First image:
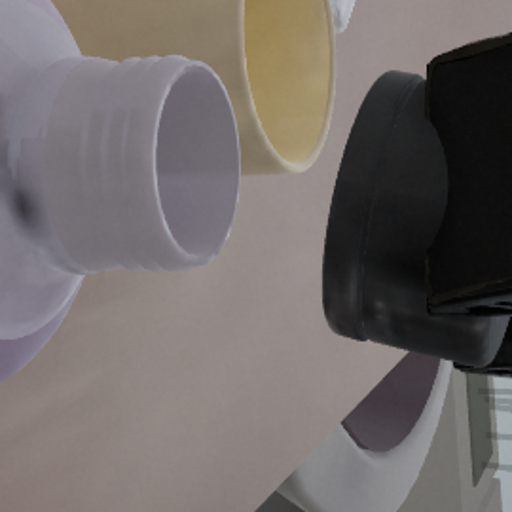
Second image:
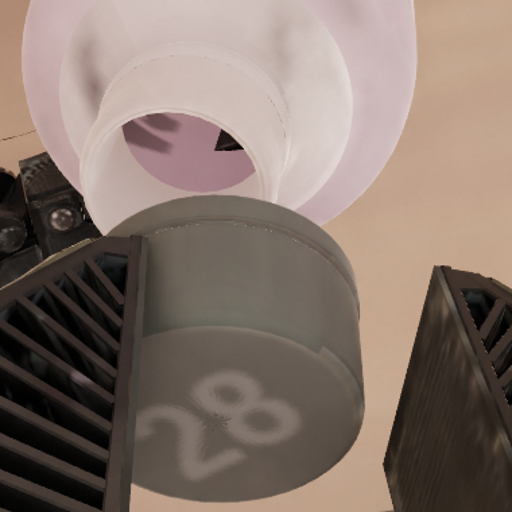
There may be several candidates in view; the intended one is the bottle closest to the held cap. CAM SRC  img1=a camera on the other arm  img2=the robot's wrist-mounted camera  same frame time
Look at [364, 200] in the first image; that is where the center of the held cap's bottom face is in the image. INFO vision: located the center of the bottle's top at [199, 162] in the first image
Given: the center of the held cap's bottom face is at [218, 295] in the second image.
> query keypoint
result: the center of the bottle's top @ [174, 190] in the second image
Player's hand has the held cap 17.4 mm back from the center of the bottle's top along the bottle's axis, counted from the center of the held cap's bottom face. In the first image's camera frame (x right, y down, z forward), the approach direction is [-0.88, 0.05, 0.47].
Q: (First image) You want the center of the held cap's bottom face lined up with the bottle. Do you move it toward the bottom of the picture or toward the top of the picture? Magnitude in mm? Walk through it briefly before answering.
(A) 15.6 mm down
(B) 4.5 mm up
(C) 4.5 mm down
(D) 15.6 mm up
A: Leading end at [364, 200], bottle at [199, 162]
Gap along the axis ≈ 17.4 mm
Pushed straight on, it lands at [225, 200]
Its miss has a component of 37.6 px toward the bottom of the picture
Scale that way ≈ 8.42 px/mm
Offset = 37.6 / 8.42 = 4.5 mm
=> B
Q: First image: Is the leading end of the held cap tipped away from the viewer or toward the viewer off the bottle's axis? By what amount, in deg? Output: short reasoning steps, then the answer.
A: If it were straight, the held cap would be seen about 72° from end-on
It's seen about 77° from end-on
Its back end leans 77 - 72 = 5° away from the viewer, so its leading end points toward the viewer
=> 5° toward
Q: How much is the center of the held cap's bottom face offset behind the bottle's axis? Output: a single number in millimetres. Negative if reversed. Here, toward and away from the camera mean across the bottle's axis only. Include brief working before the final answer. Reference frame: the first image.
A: The first image: leading end at [364, 200], bottle at [199, 162]
The second image: leading end at [218, 295], bottle at [174, 190]
Let g be the gap along the axis, d the offset away from the first image's camera, and s the offset downward in the first image
s ≈ 4.5 mm
In the first image it looks 18.7 mm out along the axis: 0.9 g + 0.44 d - 0.01 s = 18.7
In the second image it looks 8.4 mm across the axis (right is positive): 0.88 d + 0.47 s = 8.4
Solving: g = 17.3 mm, d = 7.1 mm
=> 7.1
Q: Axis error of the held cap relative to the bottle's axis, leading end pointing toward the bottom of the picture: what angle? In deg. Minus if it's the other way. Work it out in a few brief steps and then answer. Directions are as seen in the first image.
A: Leading end at [364, 200]
10 mm back along its center line: [451, 220]
If it were straight, that would be at [451, 201]
The difference has a component of 19.7 px toward the bottom of the picture
At about 9.11 px/mm, that's 19.7 / 9.11 = 2.2 mm
Its back end leans asin(2.2 / 10) = 13° that way, so its leading end points toward the top of the picture
=> -13
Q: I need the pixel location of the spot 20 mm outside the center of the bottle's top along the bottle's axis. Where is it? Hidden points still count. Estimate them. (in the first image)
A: [365, 160]
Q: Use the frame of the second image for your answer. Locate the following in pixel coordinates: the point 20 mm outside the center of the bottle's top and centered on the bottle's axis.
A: [144, 280]
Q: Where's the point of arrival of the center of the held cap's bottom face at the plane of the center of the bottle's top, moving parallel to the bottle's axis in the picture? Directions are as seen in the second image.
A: [236, 215]
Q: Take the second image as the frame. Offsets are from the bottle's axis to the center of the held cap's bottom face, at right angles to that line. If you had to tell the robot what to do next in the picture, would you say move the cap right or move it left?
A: I'd say move it left.
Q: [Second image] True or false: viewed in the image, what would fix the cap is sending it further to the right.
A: False
